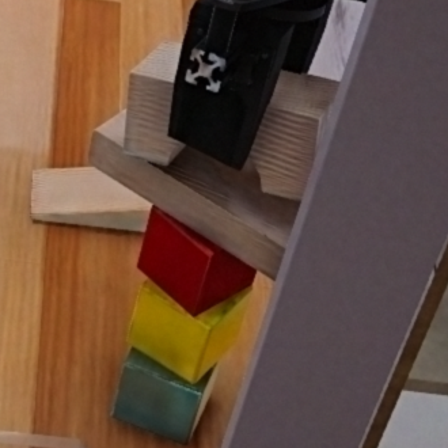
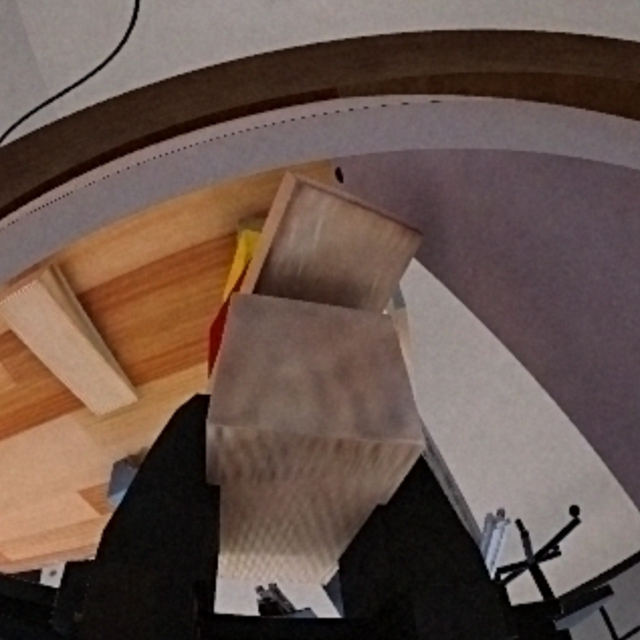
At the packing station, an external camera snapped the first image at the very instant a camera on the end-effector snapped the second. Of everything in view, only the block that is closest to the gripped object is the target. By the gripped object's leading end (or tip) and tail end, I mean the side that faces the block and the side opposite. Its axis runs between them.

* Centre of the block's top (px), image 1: (229, 177)
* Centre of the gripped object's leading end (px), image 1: (228, 160)
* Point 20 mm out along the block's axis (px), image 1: (243, 129)
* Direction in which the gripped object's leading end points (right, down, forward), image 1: [-0.08, 0.87, 0.49]
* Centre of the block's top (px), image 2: (281, 388)
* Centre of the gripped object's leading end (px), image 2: (288, 413)
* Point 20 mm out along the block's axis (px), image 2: (294, 450)
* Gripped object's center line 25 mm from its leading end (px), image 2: (287, 515)
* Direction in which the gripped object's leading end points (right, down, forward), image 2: [-0.02, -0.74, 0.67]
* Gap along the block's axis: 7.1 mm
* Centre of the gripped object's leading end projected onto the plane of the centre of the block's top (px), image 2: (283, 394)
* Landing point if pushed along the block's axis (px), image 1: (223, 177)
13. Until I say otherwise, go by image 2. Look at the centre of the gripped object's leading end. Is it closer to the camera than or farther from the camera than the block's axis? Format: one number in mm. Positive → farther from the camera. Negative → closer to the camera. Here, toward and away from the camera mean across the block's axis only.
1.8
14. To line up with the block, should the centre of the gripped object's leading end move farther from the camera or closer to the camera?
Closer
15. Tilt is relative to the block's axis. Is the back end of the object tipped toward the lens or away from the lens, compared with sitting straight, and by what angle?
Away from the lens, 7°
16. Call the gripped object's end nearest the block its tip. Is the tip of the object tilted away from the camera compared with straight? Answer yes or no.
no
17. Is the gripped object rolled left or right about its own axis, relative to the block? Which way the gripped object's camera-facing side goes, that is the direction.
Left
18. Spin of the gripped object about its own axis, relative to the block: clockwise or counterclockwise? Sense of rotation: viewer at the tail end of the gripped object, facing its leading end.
Counterclockwise
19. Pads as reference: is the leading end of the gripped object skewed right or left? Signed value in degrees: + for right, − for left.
0
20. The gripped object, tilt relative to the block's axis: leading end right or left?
Right
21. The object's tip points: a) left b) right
b
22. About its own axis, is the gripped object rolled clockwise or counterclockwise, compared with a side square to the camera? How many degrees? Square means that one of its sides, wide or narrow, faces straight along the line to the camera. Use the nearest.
Clockwise, 8 degrees
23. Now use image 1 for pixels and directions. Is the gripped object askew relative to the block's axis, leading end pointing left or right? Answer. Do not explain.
Right
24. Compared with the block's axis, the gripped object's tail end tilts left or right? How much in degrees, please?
Left, 8 degrees
